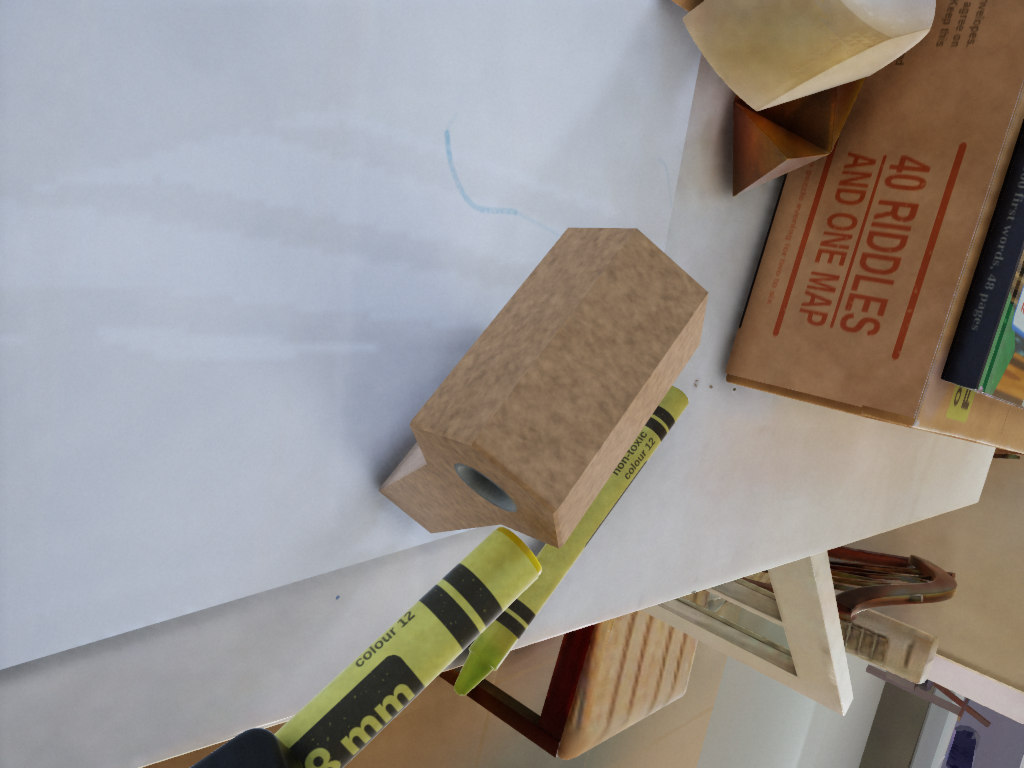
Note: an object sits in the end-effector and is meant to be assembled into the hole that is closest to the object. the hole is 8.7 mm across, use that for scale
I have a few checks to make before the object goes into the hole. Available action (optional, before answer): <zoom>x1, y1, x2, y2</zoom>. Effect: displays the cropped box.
<zoom>270, 400, 620, 750</zoom>
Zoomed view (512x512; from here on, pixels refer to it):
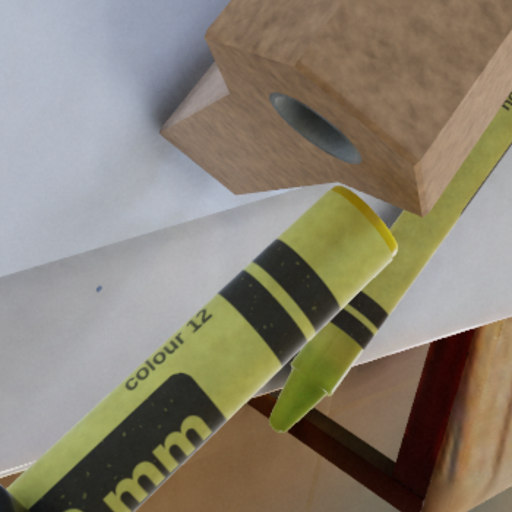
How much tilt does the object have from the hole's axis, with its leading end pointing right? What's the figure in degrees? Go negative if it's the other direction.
11
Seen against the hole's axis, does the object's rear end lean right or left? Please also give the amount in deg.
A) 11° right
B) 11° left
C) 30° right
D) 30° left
B
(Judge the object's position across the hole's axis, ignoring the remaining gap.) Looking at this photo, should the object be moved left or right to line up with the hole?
It should be moved left.
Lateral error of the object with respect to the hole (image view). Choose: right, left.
Right
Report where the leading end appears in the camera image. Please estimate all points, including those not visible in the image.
(367, 217)
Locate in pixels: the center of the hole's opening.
(314, 128)
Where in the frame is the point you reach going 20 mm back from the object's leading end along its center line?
(191, 385)
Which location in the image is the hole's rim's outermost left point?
(275, 99)
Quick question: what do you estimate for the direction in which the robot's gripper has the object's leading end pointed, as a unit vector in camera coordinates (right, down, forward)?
[0.72, -0.61, 0.34]
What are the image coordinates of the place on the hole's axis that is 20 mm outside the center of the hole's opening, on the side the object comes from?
(173, 319)
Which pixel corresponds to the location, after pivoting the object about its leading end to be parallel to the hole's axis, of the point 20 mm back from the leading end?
(226, 418)
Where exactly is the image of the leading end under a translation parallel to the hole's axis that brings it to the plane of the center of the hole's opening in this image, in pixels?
(391, 184)
